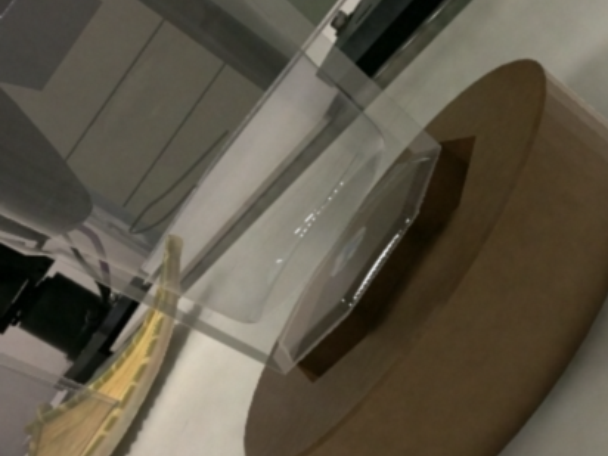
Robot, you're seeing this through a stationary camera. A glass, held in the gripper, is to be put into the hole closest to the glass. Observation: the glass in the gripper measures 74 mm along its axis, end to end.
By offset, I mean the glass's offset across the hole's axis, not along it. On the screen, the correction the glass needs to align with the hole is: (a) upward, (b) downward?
(a) upward
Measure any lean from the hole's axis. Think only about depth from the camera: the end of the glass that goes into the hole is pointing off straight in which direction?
Toward the camera
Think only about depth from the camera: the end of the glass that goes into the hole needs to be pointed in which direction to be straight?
Away from the camera
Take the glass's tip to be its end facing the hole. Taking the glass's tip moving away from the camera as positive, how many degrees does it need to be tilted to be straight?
2°
